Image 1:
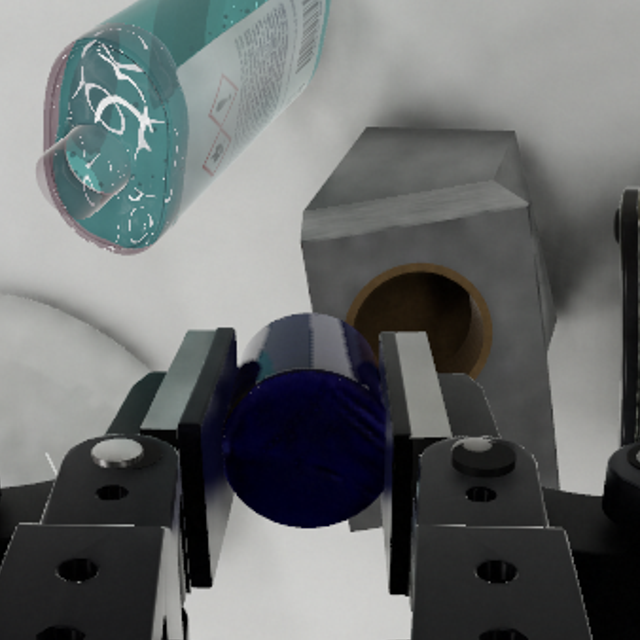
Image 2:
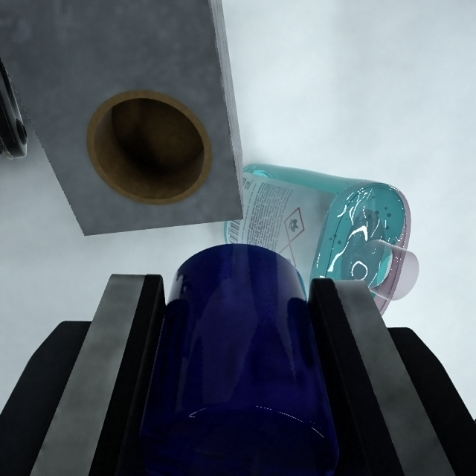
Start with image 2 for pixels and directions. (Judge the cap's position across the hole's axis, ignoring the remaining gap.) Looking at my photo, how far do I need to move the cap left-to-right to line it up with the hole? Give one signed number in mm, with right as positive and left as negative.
-21.9 mm
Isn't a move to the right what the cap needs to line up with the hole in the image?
No
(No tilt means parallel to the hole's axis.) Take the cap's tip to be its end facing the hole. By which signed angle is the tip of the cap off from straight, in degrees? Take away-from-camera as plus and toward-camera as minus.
+2°
